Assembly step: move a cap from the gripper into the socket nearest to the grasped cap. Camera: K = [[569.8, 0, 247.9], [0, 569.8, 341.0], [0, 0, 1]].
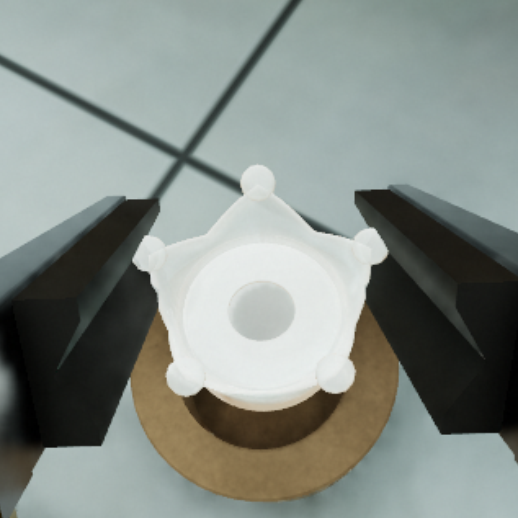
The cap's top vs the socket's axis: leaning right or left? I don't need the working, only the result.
Right
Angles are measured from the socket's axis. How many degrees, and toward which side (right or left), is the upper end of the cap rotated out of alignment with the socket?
5° to the right
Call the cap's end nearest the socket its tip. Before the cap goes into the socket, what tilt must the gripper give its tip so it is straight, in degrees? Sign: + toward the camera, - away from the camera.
-4°
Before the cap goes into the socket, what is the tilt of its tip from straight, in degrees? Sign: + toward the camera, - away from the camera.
+4°
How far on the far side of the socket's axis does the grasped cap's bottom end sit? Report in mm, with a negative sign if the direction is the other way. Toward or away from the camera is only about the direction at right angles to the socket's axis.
3.7
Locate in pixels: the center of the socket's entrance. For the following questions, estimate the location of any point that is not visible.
(260, 361)
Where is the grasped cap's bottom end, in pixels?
(263, 334)
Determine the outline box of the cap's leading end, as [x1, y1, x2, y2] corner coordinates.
[185, 265, 342, 411]
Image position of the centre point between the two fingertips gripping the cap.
(258, 237)
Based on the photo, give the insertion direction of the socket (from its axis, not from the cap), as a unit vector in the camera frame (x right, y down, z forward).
[0.11, 0.27, 0.96]
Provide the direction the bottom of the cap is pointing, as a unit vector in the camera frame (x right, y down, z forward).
[0.06, 0.35, 0.93]
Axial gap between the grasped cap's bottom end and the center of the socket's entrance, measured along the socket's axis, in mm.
Can't tell exactly when looking along the axis: about 3 to 19 mm. A side view would settle it.
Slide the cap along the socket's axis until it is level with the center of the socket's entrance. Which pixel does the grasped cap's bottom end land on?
(266, 345)
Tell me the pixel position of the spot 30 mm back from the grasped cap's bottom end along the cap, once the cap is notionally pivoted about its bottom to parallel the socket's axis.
(250, 291)
